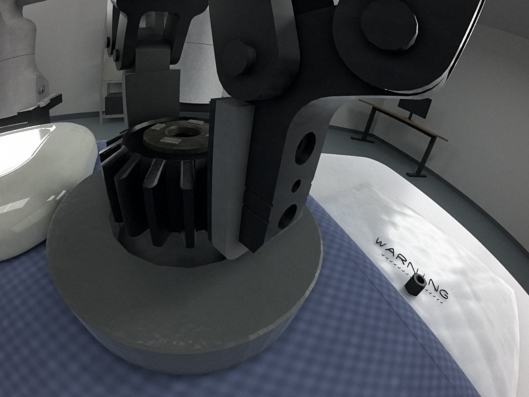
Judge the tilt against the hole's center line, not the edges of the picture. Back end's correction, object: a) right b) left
a

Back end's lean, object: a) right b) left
b

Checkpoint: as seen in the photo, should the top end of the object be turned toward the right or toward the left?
right
